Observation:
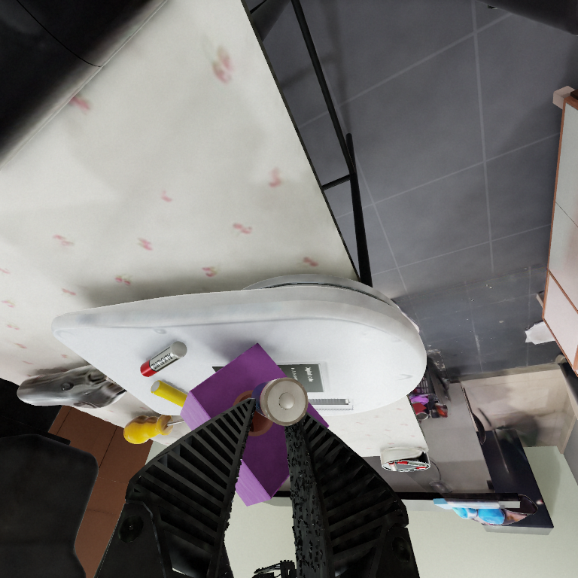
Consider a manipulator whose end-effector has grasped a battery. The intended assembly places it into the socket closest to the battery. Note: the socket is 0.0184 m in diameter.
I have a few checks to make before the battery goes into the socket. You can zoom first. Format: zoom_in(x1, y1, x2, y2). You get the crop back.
zoom_in(220, 300, 390, 470)
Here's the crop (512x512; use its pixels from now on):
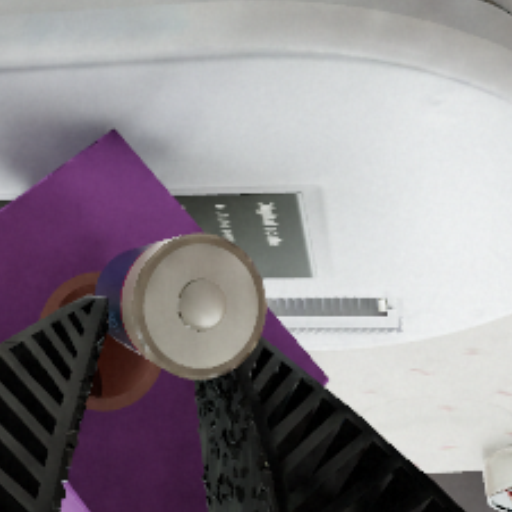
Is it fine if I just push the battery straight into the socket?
No. Tilt the battery's tail end 9 degrees right and 21 degrees toward the top of the picture, pivoting on its leading end. Then guide it straight in.
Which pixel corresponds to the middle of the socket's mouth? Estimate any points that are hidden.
(102, 338)
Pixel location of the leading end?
(140, 296)
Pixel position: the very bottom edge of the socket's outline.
(98, 397)
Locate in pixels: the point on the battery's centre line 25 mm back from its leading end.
(165, 299)
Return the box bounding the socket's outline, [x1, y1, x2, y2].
[48, 283, 154, 398]
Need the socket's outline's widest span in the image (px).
116
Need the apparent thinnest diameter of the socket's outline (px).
105
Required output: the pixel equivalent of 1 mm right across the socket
5.8
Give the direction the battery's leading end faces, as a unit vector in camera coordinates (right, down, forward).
[-0.20, 0.32, 0.93]
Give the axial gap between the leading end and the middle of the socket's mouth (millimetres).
20.0
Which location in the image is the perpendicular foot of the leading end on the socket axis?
(141, 298)
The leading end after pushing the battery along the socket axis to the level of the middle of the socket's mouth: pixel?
(101, 337)
